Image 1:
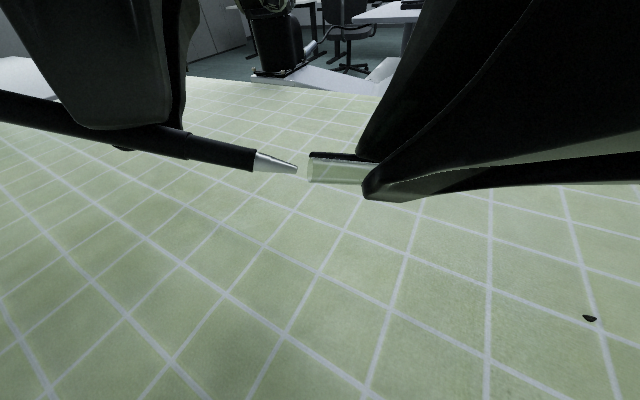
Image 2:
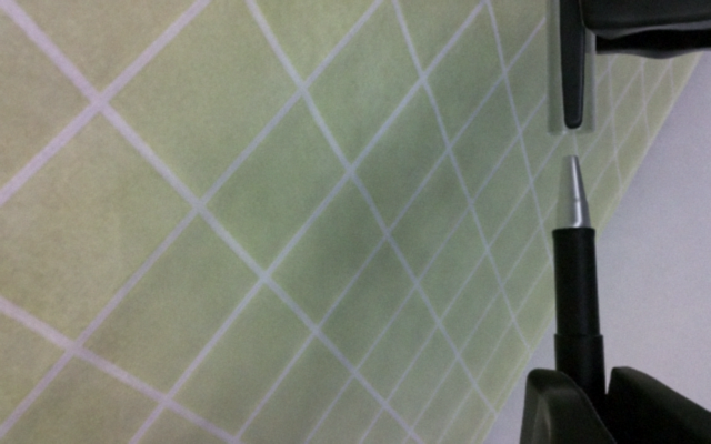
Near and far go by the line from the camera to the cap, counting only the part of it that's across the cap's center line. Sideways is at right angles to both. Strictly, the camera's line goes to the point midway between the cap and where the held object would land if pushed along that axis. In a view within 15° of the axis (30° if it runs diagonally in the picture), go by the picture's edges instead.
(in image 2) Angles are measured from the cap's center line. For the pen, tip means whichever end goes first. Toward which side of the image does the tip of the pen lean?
Left
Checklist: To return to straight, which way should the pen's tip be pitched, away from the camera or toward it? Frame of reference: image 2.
The tip should be pitched 8.6° toward the camera.
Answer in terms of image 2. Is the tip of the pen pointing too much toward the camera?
No
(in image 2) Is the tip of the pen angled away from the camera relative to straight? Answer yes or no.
yes
